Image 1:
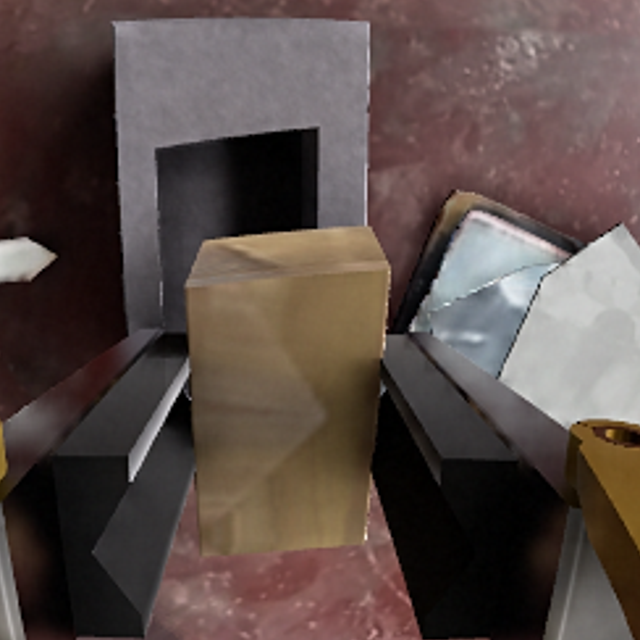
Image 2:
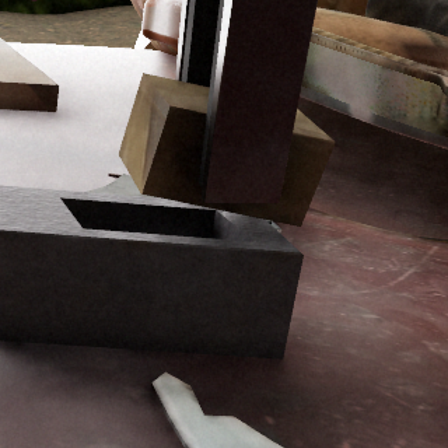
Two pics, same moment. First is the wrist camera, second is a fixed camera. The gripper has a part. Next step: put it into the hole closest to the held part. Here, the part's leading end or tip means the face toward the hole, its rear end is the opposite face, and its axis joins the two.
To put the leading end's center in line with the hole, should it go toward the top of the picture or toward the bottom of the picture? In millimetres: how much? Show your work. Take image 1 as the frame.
Leading end at (284, 357), hole at (239, 265)
Gap along the axis ≈ 8.7 mm
Pushed straight in, it lands at (277, 345)
Its miss has a component of 82.2 px toward the bottom of the picture
Scale that way ≈ 4.82 px/mm
Offset = 82.2 / 4.82 = 17.1 mm
=> Up, 17.1 mm

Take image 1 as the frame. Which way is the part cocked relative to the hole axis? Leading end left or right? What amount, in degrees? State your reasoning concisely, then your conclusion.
Leading end at (284, 357)
20 mm back along its center line: (284, 404)
If it were straight, that would be at (303, 390)
The difference has a component of 18.5 px left
At about 5.83 px/mm, that's 18.5 / 5.83 = 3.2 mm
Its rear end leans asin(3.2 / 20) = 9° that way, so its leading end points right
=> Right, 9°

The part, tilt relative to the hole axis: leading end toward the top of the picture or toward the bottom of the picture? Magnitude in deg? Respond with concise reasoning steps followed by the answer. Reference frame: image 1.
Leading end at (284, 357)
20 mm back along its center line: (284, 404)
If it were straight, that would be at (303, 390)
The difference has a component of 13.6 px toward the bottom of the picture
At about 5.57 px/mm, that's 13.6 / 5.57 = 2.4 mm
Its rear end leans asin(2.4 / 20) = 7° that way, so its leading end points toward the top of the picture
=> Up, 7°

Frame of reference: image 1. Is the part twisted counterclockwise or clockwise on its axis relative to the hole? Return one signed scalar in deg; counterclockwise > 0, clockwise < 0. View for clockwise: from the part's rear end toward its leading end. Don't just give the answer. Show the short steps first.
Across its leading end, its midline runs from (207, 356) to (361, 359)
Matched to the hole, that would run from (207, 357) to (361, 358)
So it's rolled about 1° clockwise
=> -1
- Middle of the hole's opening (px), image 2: (153, 218)
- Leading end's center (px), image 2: (205, 189)
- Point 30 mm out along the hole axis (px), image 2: (167, 122)
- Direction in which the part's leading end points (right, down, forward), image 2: [-0.23, 0.88, 0.42]
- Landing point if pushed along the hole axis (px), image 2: (201, 215)
